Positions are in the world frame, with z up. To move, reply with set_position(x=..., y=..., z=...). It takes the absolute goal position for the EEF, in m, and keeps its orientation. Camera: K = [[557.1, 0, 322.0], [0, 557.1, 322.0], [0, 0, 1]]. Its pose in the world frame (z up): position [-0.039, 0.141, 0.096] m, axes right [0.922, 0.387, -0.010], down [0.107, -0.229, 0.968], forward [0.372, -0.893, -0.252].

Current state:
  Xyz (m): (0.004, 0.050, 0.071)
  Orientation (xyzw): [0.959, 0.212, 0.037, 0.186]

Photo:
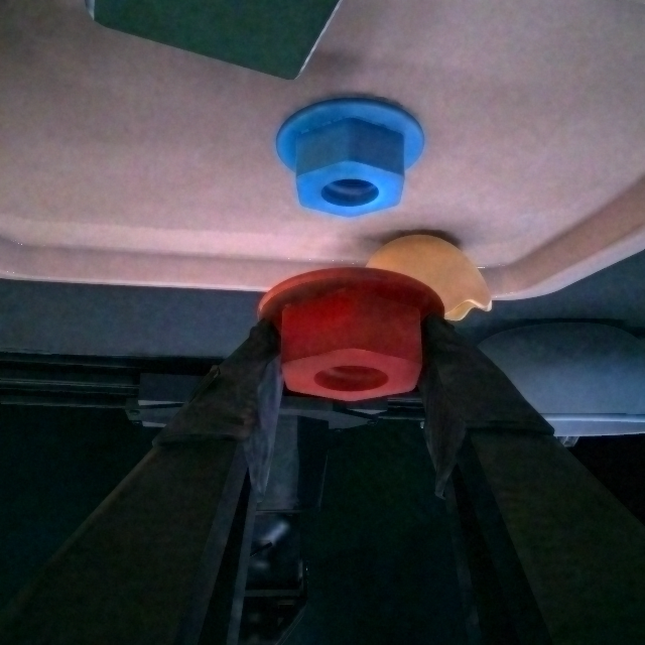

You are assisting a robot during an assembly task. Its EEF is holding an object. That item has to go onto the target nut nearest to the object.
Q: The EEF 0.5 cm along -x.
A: set_position(x=-0.001, y=0.050, z=0.071)

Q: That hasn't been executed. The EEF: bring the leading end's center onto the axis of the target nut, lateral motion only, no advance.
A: set_position(x=0.010, y=0.036, z=0.071)
